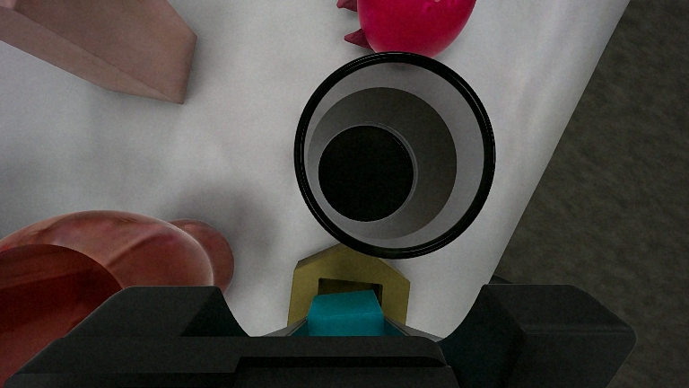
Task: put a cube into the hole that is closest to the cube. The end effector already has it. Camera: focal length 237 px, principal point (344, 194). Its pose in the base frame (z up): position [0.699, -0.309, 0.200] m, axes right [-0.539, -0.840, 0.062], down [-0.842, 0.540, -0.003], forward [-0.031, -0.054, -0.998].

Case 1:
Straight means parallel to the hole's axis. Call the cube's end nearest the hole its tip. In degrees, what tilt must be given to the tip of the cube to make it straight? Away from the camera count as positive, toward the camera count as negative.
-4°

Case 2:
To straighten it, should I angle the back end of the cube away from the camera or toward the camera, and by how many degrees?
Away from the camera, 4 degrees

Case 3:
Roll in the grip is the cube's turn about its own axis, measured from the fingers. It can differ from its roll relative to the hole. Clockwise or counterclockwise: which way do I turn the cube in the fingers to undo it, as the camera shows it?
clockwise

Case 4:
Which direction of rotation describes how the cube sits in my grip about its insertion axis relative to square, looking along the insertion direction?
Counterclockwise

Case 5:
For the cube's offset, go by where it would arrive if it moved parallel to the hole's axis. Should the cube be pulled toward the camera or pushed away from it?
pulled

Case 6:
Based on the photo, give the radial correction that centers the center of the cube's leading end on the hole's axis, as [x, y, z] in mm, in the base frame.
[3.2, -3.9, 0.0]

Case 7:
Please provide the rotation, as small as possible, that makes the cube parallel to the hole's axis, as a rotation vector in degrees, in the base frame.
[-1, -4, 0]

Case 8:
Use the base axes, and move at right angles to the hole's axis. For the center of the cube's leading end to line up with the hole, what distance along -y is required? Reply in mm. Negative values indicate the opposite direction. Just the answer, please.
3.9

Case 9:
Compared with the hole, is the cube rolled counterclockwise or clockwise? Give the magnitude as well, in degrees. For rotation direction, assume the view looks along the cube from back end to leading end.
12° counterclockwise

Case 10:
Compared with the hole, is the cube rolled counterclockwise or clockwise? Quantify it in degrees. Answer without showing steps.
12° counterclockwise

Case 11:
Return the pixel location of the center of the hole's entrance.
(349, 310)

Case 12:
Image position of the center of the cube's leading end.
(347, 319)

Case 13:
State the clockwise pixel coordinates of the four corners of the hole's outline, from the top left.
(319, 277), (385, 284), (378, 343), (311, 337)

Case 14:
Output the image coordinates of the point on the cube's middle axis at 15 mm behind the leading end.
(348, 330)

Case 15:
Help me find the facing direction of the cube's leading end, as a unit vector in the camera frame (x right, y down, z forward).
[-0.04, 0.08, 1.00]

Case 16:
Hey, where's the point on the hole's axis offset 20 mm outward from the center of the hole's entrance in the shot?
(351, 325)

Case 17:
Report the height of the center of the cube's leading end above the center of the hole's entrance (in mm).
3.4

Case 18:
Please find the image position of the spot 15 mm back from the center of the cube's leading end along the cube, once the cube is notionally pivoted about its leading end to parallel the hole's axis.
(348, 331)

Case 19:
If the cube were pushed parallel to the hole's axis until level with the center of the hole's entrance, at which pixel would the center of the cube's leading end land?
(346, 317)

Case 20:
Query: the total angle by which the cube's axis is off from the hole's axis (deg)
4
